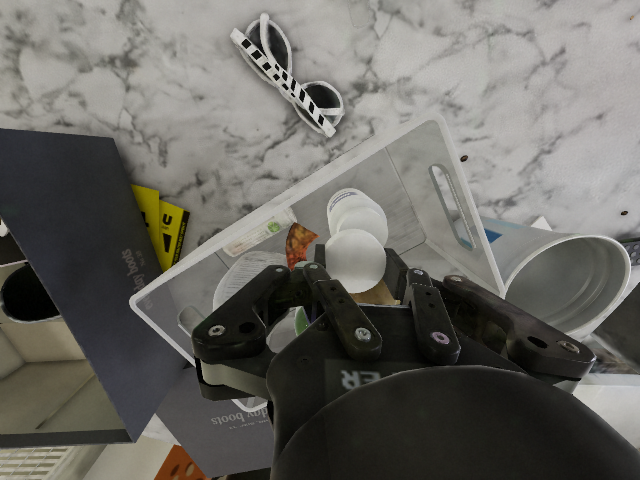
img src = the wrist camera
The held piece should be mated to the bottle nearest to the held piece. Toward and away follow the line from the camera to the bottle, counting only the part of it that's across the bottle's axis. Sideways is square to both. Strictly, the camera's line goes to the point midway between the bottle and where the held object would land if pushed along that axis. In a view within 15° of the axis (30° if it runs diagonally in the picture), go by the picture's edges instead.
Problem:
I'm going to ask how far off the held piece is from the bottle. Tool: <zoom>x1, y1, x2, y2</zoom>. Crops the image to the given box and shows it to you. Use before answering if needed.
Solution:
<zoom>310, 190, 440, 320</zoom>
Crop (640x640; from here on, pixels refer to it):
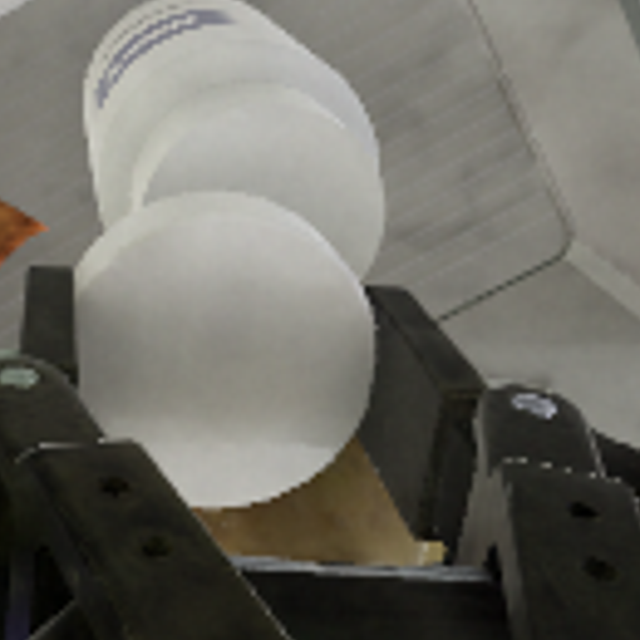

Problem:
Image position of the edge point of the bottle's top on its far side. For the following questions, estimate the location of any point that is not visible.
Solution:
[305, 326]

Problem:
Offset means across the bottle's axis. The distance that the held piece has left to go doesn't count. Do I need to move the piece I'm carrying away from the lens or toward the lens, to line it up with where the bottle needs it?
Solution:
I need to move it toward the lens.

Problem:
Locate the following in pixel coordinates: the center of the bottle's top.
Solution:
[262, 224]

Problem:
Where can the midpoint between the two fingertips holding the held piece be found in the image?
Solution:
[205, 330]

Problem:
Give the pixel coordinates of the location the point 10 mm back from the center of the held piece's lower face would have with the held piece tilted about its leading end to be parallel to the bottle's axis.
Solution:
[216, 364]

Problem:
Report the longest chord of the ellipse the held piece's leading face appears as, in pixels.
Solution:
300

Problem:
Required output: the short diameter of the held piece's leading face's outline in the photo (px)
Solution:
276

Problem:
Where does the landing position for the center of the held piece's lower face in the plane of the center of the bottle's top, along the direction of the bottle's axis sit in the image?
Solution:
[193, 299]

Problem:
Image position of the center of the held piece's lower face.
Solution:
[206, 335]

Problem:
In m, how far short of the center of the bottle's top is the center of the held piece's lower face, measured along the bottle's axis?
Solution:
0.0143 m

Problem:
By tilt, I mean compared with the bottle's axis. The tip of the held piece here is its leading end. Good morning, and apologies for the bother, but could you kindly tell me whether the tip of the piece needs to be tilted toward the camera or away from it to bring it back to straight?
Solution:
Toward

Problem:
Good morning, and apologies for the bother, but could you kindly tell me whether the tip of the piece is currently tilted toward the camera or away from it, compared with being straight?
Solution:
Away

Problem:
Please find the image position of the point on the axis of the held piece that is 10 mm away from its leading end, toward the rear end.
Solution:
[216, 359]
